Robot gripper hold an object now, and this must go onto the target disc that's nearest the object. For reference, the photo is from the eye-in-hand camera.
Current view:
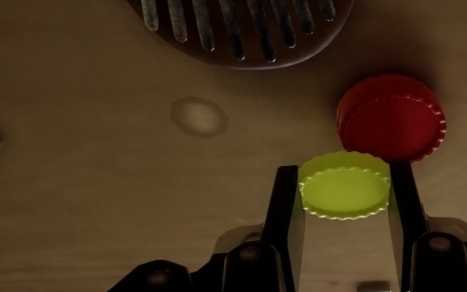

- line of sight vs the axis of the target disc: 45.9 deg
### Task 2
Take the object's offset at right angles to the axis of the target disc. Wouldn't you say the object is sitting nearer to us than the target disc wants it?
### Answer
No
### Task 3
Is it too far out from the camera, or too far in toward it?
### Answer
Too far out from the camera, 14.3 mm.
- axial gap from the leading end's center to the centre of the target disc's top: 5.0 mm
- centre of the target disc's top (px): (392, 134)
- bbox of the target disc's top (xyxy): [339, 92, 446, 168]
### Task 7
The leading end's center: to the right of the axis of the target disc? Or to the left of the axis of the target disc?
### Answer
left
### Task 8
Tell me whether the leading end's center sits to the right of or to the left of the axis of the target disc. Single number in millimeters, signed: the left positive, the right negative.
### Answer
15.4
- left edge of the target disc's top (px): (339, 137)
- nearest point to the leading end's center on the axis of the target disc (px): (394, 146)
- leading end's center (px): (344, 180)
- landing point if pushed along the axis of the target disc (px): (344, 167)
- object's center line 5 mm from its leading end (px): (345, 193)
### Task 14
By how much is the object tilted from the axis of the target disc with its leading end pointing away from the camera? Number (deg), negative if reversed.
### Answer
-5.8
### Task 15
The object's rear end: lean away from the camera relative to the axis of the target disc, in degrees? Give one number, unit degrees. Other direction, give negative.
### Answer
5.8
